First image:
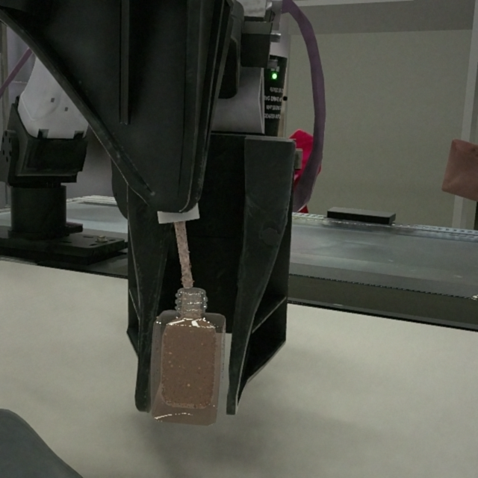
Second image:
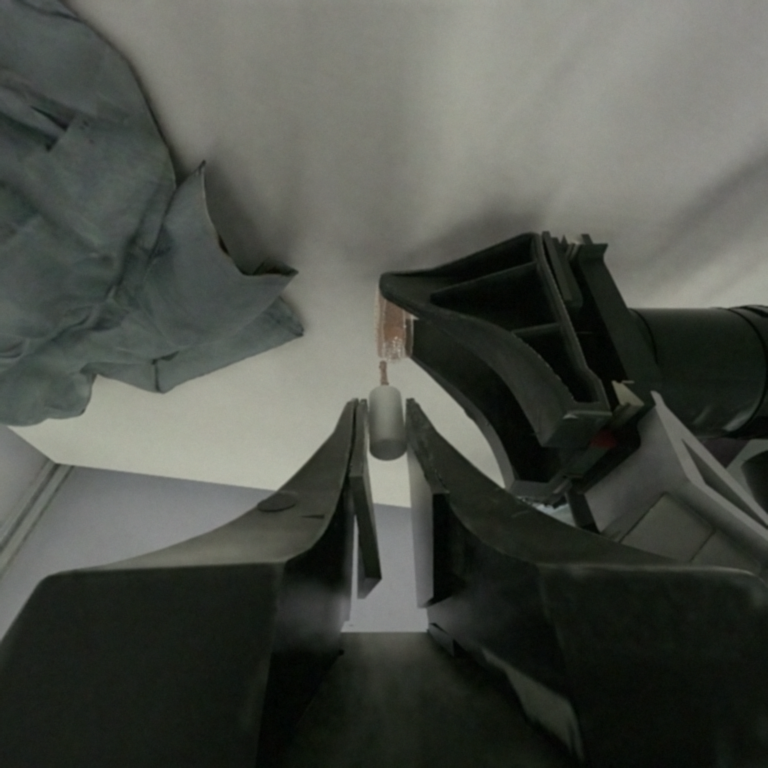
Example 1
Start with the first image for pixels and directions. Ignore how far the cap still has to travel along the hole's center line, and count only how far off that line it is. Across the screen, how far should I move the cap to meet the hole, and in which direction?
0.9 mm to the right
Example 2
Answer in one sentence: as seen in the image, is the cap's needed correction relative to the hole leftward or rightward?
Its needed correction is rightward.
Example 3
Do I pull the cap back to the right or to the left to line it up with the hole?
right
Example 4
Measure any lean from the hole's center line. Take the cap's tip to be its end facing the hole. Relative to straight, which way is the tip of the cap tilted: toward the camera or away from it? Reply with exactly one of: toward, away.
toward
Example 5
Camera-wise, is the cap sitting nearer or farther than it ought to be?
nearer
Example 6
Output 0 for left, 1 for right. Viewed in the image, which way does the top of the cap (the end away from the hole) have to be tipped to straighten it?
1
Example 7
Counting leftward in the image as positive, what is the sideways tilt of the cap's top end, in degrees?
9°
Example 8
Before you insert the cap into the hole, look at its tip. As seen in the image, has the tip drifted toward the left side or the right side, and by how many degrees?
The right side, 9 degrees
